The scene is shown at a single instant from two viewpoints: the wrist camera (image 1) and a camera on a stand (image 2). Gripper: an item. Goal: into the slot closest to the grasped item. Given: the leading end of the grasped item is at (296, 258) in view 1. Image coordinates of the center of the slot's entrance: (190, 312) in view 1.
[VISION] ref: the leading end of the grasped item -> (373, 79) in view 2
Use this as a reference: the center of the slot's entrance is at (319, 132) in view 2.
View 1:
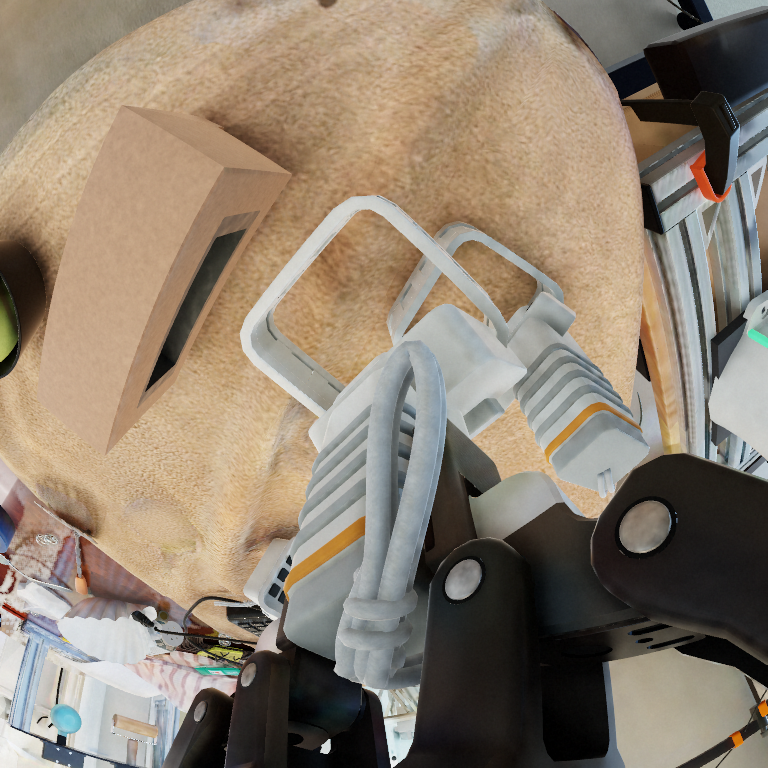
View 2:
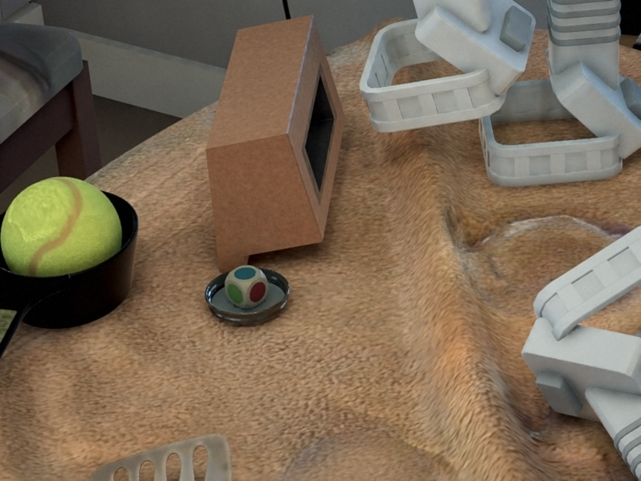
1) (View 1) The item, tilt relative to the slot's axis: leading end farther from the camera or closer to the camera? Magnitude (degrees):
1 deg closer

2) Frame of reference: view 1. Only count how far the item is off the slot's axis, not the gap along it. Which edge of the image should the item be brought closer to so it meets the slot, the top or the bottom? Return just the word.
bottom

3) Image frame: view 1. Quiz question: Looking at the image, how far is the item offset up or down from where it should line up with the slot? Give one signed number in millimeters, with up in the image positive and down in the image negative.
+40.4 mm

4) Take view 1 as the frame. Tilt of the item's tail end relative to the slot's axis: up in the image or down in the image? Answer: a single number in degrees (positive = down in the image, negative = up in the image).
5

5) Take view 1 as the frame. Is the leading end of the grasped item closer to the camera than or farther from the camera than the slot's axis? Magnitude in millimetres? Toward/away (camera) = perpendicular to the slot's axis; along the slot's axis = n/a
20.4 mm closer
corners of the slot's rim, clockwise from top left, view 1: (216, 237), (247, 228), (175, 364), (144, 392)
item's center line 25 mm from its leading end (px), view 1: (347, 303)
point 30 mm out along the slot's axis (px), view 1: (246, 352)
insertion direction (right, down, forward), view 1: [-0.79, -0.56, -0.25]
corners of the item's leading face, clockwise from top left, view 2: (375, 31), (388, 71), (370, 129), (356, 88)
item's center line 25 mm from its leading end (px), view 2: (415, 72)
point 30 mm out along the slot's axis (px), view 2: (372, 122)
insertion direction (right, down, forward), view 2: [-0.96, 0.17, 0.23]
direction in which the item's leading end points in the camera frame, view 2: [-0.94, 0.14, 0.31]
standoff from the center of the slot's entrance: 26.6 mm
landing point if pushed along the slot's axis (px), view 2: (327, 88)
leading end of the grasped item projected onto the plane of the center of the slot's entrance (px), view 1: (239, 219)
